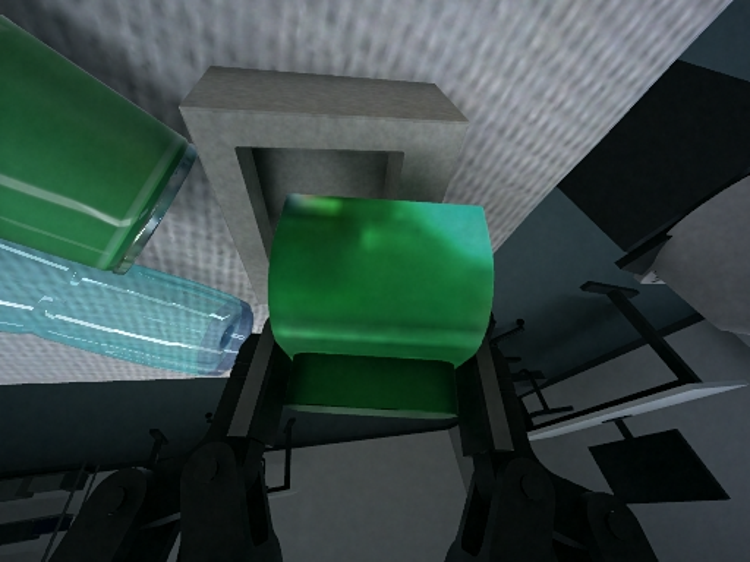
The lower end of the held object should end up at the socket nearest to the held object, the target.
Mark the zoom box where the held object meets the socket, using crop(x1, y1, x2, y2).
crop(160, 10, 590, 440)
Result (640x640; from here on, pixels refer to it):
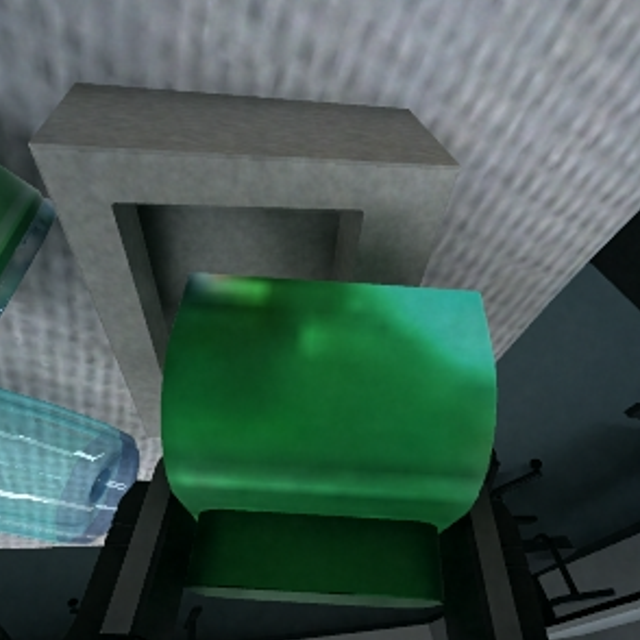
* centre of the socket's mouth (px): (249, 308)
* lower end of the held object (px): (327, 368)
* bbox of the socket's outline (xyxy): [110, 202, 364, 380]
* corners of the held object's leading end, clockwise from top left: (187, 271), (482, 291), (411, 426), (231, 415)
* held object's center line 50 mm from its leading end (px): (317, 559)
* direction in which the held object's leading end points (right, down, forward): [0.05, -0.86, 0.51]
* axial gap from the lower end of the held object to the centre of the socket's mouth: 28.6 mm
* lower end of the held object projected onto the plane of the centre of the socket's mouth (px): (311, 303)
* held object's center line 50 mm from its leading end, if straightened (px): (369, 548)

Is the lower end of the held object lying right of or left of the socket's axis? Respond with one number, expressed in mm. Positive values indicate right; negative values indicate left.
19.9

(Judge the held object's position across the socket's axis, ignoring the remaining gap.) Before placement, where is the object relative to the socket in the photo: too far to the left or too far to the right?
It's too far to the right.

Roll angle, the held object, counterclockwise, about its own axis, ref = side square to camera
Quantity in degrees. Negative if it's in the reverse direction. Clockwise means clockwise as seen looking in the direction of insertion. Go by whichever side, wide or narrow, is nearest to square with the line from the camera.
-2

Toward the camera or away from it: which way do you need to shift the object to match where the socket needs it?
Toward

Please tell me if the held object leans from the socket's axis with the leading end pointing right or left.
right

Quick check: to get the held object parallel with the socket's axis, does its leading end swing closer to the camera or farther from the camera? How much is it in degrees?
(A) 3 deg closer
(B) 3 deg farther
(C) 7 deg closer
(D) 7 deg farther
D

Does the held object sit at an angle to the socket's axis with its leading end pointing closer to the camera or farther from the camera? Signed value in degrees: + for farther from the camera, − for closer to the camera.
-7

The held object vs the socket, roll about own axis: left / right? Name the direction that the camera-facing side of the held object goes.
left

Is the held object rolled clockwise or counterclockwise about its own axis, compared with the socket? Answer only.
counterclockwise
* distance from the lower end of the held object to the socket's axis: 20.0 mm
